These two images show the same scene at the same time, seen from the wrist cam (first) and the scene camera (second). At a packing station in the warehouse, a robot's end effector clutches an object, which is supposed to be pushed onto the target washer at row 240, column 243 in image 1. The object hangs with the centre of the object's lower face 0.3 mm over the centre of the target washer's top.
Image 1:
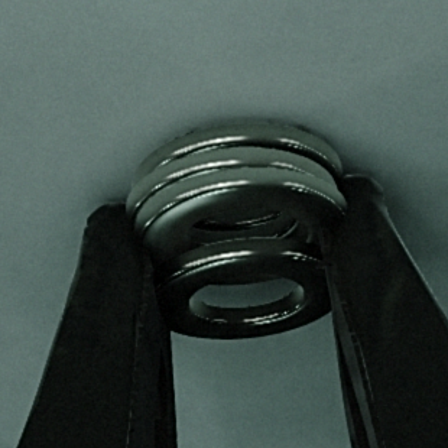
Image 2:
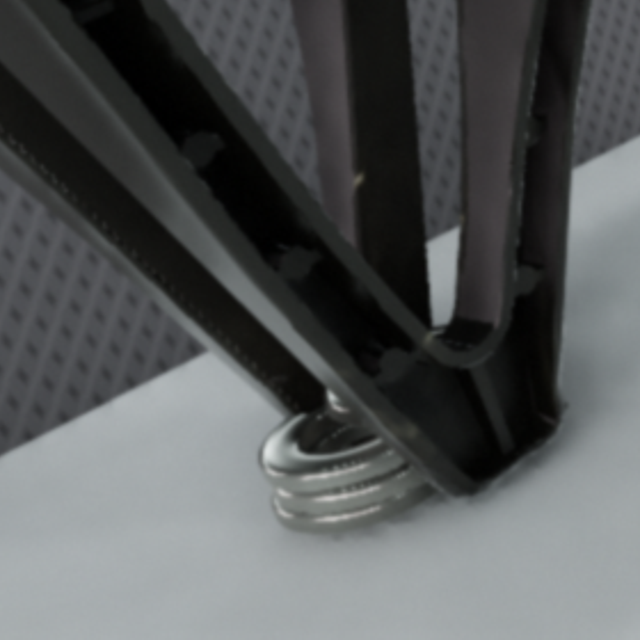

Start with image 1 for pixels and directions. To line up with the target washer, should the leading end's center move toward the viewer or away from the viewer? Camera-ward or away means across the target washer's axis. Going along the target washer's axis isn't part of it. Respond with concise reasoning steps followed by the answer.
Image 1: leading end at (245, 282), target washer at (243, 240)
Image 2: leading end at (422, 380), target washer at (354, 420)
Let g be the gap along the axis, d the offset away from image 1's camera, and s the offset to the right in image 1
s ≈ -0.2 mm
In image 1 it looks 4.0 mm out along the axis: 0.89 g + 0.46 d = 4.0
In image 2 it looks 7.5 mm across the axis (right is positive): 0.92 d - 0.4 s = 7.5
Solving: g = 0.3 mm, d = 8.1 mm
Final answer: toward
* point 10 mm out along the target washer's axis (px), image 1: (253, 343)
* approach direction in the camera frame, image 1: [-0.11, -0.83, 0.55]
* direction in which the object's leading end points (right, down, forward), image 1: [-0.11, -0.84, 0.53]
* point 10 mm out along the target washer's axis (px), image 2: (323, 326)
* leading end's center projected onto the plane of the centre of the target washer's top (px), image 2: (423, 383)
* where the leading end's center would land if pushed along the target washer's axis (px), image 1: (244, 279)
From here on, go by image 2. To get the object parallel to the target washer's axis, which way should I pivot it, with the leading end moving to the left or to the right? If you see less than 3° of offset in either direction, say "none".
none
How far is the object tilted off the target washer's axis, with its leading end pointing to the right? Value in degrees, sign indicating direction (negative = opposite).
-1
